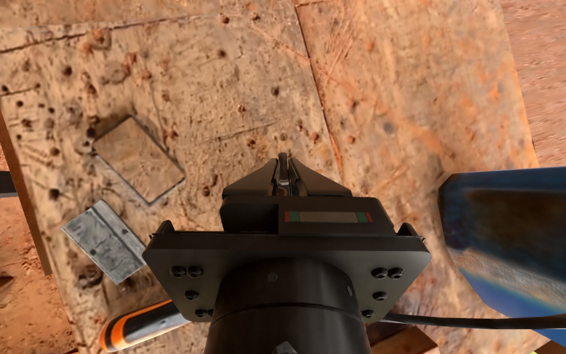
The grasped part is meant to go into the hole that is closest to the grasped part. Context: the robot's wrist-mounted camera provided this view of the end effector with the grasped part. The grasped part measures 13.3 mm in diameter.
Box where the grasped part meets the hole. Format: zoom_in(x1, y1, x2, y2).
zoom_in(240, 130, 340, 230)
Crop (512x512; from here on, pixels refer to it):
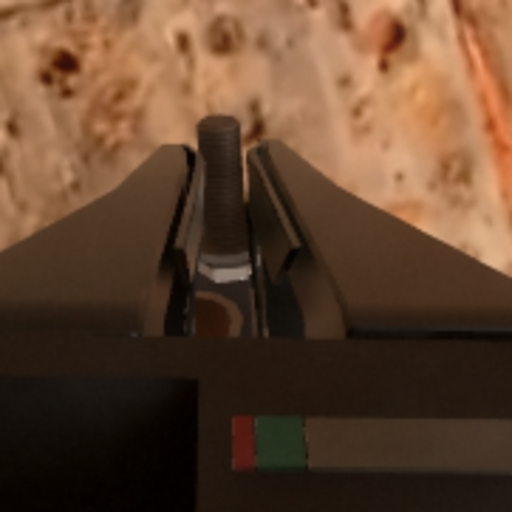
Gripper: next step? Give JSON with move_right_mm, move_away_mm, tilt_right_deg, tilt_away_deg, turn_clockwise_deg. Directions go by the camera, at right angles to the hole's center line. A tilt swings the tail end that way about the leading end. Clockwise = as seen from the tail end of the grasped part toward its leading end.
{"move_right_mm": -9.0, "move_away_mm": -2.7, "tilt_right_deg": -4, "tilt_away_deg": -7, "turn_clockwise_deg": 0}
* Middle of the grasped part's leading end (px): (228, 270)
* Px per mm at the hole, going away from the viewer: 3.6
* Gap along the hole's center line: 8.0 mm
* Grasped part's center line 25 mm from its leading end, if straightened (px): (208, 138)
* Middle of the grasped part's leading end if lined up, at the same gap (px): (176, 288)
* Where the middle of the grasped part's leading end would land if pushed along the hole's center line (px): (234, 308)
